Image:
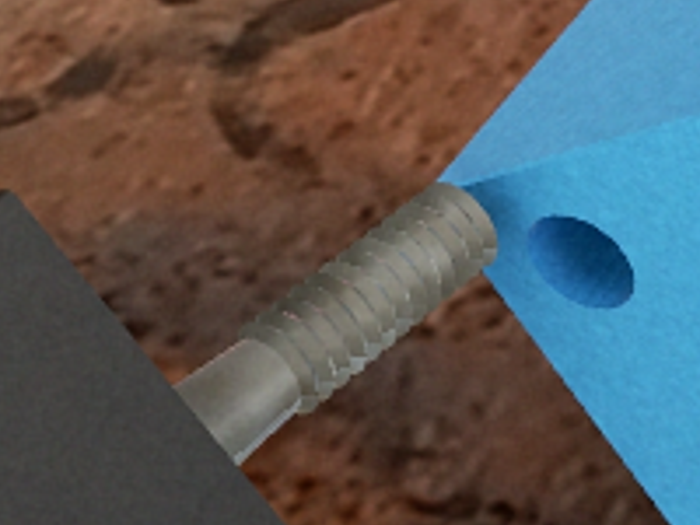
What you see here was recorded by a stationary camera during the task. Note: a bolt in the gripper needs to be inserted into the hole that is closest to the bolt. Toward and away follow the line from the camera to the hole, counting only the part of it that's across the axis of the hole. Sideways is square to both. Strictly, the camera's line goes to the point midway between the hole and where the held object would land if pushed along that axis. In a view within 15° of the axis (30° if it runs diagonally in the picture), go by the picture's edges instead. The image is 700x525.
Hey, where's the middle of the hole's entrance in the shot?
[580, 262]

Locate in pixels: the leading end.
[459, 224]

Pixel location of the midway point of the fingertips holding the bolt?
[20, 368]

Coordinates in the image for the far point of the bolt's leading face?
[443, 248]

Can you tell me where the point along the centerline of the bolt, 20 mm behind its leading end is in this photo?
[269, 375]

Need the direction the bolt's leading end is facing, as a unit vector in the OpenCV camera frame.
[0.55, -0.46, 0.70]

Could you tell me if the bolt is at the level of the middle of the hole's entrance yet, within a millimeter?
No

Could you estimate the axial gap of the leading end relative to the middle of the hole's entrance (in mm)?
5 mm

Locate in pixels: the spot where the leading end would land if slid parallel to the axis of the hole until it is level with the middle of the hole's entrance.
[491, 185]

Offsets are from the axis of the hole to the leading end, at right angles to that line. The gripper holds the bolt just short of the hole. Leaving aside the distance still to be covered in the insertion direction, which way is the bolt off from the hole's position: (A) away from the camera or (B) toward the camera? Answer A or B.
B

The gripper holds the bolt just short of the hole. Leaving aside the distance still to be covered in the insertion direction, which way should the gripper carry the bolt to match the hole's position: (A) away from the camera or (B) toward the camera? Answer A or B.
A

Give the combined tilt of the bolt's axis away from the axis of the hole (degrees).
11 degrees
